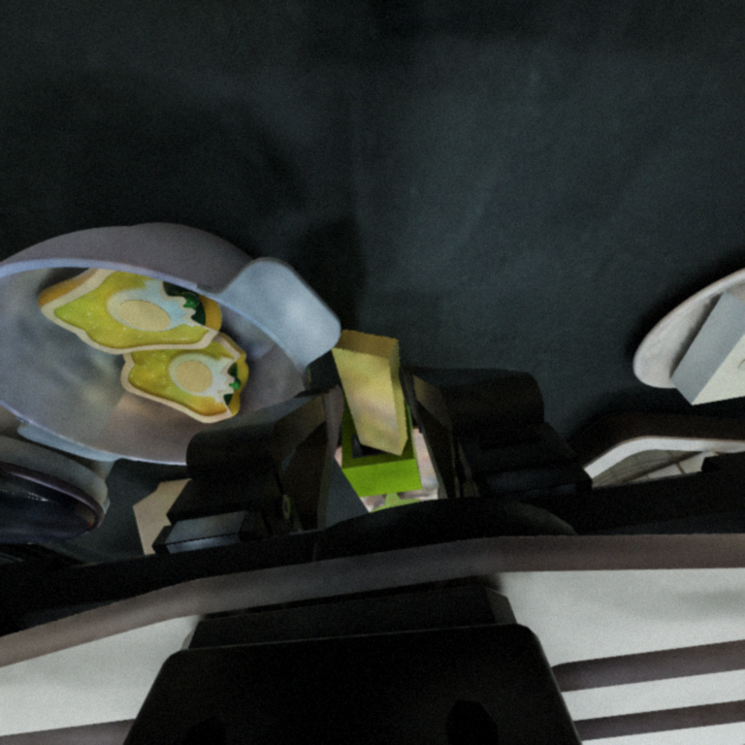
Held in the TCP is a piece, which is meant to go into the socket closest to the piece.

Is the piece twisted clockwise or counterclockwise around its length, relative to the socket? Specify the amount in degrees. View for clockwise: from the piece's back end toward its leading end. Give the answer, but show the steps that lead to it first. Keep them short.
Across its leading end, its midline runs from [364, 435] to [404, 447]
Matched to the socket, that would run from [362, 444] to [405, 439]
So it's rolled about 25° clockwise
Final answer: clockwise, 25°
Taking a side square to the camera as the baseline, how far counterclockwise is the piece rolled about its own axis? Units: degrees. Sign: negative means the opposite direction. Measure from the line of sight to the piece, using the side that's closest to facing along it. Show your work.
Across its leading end, its midline runs from [364, 435] to [404, 447]
Square to the camera, that would run from [362, 446] to [405, 437]
So it's rolled about 31° clockwise
Final answer: -31
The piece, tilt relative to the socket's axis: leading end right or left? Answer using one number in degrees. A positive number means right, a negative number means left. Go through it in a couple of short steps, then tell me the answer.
Leading end at [383, 441]
50 mm back along its center line: [372, 385]
If it were straight, that would be at [364, 388]
The difference has a component of 8.9 px right
At about 2.23 px/mm, that's 8.9 / 2.23 = 4.0 mm
Its back end leans asin(4.0 / 50) = 5° that way, so its leading end points left
Final answer: -5
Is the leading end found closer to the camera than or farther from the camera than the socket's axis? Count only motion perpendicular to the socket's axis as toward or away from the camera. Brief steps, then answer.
Leading end at [383, 441], socket at [377, 442]
Gap along the axis ≈ 3.4 mm
Pushed straight in, it lands at [385, 444]
Its miss has a component of 4.6 px closer to the camera
Scale that way ≈ 1.56 px/mm
Offset = 4.6 / 1.56 = 2.9 mm
Final answer: closer
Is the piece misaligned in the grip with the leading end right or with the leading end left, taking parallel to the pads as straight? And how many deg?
left, 1°
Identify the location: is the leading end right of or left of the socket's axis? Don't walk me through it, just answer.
right
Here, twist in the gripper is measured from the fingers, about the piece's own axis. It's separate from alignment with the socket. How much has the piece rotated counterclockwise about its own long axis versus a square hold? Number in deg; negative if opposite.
-28
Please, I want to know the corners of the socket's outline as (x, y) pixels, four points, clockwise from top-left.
[354, 435], [399, 428], [402, 450], [354, 457]
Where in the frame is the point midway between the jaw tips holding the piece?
[369, 381]
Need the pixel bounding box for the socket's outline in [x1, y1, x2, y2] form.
[354, 428, 402, 457]
